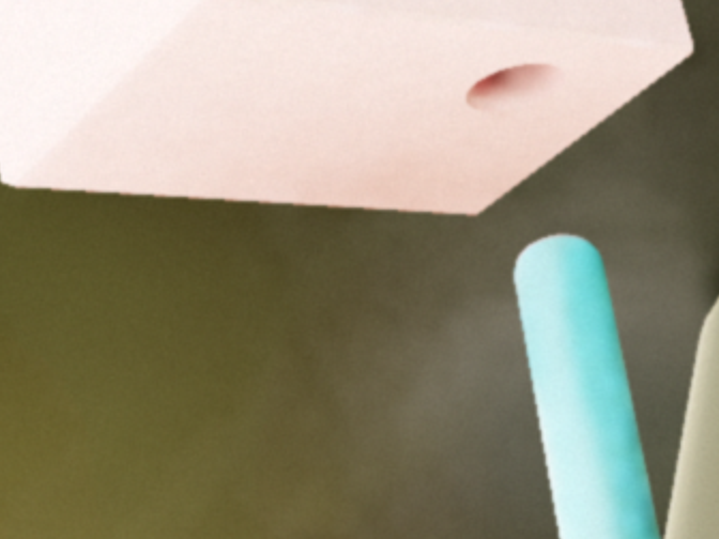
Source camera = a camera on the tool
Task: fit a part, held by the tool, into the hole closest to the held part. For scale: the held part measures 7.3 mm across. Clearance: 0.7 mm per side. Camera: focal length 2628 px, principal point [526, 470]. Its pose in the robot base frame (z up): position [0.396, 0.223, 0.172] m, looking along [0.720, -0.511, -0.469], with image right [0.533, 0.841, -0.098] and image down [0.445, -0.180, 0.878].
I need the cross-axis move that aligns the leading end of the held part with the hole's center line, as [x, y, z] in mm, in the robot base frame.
[2.9, -1.3, -0.9]
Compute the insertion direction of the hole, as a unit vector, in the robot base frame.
[-0.34, -0.16, -0.92]
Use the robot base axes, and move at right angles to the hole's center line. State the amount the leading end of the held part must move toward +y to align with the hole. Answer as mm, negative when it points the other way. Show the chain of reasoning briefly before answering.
Move to the right ≈ 0.3 mm, along [0.38, 0.87, -0.30]
Move further from the camera ≈ 3.3 mm, along [0.86, -0.46, -0.24]
y: 0.3 × 0.87 + 3.3 × -0.46 = -1.3 mm
Answer: -1.3
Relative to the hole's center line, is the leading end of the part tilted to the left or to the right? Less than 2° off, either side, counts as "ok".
right
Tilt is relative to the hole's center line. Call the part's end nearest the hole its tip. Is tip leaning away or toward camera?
away
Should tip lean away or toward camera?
toward
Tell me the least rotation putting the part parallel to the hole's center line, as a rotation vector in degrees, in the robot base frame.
[7, 22, -7]
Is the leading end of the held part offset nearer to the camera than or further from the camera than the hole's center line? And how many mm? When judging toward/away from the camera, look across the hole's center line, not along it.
nearer, 3.3 mm
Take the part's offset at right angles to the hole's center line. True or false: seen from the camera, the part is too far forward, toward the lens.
True
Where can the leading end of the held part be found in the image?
[556, 260]
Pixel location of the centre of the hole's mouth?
[515, 87]
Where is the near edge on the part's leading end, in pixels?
[549, 229]
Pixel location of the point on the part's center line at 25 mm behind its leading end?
[601, 495]
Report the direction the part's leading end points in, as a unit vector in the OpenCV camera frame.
[-0.13, -0.76, 0.64]
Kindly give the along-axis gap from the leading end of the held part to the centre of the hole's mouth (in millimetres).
17.1 mm
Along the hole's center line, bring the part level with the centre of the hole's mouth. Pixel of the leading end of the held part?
[508, 73]
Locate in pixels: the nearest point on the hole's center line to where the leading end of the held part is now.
[563, 273]
